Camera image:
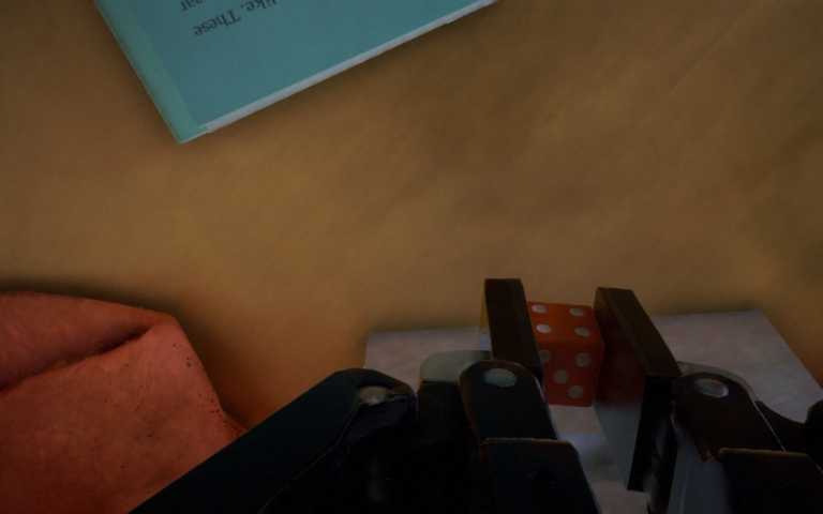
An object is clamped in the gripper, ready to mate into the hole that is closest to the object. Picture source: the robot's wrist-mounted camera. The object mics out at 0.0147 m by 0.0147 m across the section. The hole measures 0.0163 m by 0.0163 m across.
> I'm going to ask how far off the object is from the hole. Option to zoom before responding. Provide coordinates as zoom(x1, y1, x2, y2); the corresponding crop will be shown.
zoom(440, 244, 710, 514)
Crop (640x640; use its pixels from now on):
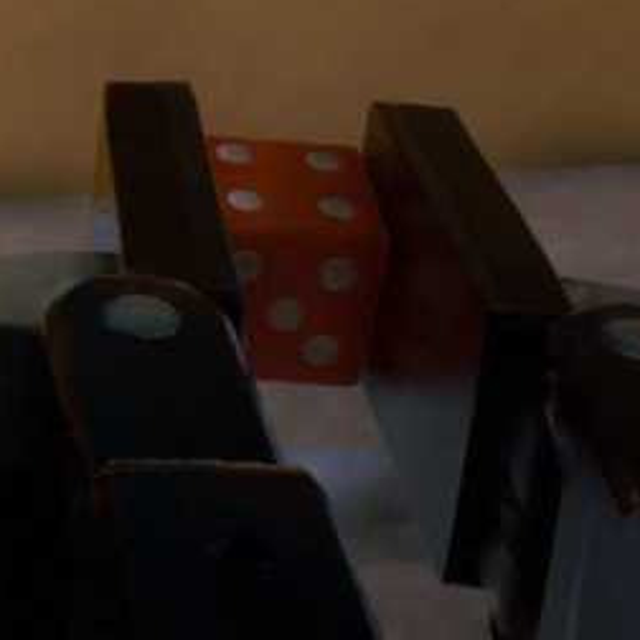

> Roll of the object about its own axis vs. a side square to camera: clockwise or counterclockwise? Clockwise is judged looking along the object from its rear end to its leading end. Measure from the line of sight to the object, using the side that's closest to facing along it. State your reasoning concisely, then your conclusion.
Across its leading end, its midline runs from (170, 325) to (345, 339)
Square to the camera, that would run from (170, 314) to (346, 351)
So it's rolled about 13° counterclockwise
Answer: counterclockwise

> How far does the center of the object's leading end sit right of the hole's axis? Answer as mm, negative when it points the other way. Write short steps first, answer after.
Leading end at (257, 332), hole at (357, 504)
Gap along the axis ≈ 16.7 mm
Pushed straight in, it lands at (259, 497)
Its miss has a component of 98.1 px left
Scale that way ≈ 11.81 px/mm
Offset = 98.1 / 11.81 = 8.3 mm
Answer: -8.3

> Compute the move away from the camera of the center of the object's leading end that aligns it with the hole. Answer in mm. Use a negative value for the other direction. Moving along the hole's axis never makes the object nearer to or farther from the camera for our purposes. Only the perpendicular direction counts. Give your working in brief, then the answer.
Leading end at (257, 332), hole at (357, 504)
Gap along the axis ≈ 16.7 mm
Pushed straight in, it lands at (259, 497)
Its miss has a component of 2.9 px farther from the camera
Scale that way ≈ 7.14 px/mm
Offset = 2.9 / 7.14 = 0.4 mm
Answer: -0.4

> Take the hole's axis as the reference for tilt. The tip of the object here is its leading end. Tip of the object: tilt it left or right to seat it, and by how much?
Right by 9°

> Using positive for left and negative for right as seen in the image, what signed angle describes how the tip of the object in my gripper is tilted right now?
9°

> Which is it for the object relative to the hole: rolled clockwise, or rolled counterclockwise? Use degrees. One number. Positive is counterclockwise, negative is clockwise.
0

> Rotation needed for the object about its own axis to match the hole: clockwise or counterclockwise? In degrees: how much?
0 degrees

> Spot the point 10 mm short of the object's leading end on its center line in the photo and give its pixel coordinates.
(276, 231)

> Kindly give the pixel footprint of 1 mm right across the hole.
11.9

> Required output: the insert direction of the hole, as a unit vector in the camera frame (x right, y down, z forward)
[0.07, 0.91, 0.40]

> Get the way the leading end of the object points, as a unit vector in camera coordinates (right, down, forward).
[-0.08, 0.89, 0.45]

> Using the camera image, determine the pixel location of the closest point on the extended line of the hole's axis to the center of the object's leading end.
(359, 338)

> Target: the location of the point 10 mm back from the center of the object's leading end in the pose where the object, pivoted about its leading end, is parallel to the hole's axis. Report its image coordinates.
(256, 227)
